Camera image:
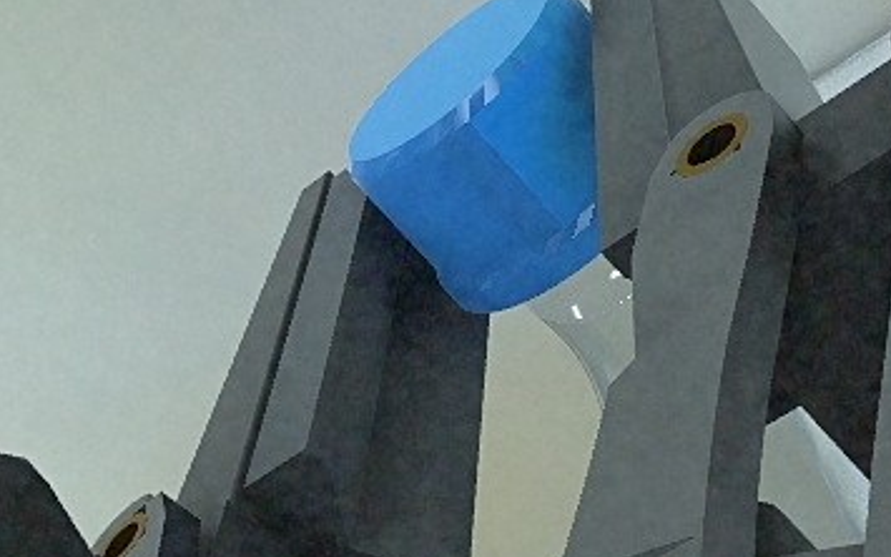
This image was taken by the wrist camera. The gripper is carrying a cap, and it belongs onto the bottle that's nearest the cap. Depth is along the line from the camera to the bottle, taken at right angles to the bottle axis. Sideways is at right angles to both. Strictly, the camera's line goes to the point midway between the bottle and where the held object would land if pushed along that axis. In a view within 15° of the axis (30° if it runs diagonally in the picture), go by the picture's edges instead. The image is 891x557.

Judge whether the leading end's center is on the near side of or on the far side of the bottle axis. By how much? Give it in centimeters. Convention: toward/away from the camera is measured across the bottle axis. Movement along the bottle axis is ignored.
0.47 cm to the near side

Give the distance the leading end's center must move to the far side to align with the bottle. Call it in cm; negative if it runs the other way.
0.47

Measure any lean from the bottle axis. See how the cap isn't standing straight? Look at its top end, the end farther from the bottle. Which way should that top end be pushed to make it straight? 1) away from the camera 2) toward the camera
2

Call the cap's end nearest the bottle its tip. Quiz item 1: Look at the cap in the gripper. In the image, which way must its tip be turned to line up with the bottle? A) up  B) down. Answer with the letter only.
A

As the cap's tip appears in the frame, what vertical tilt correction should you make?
Tip tilted up

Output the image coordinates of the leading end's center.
(567, 205)

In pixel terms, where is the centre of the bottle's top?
(608, 228)

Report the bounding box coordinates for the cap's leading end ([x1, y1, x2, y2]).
[454, 103, 687, 314]

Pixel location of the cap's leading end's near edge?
(610, 246)

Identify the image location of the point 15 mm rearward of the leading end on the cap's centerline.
(481, 108)

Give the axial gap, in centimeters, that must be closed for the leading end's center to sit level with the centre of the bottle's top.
0.86 cm

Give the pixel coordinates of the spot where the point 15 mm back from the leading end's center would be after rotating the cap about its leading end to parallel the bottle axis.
(480, 118)

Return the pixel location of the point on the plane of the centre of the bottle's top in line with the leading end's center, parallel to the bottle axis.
(615, 252)
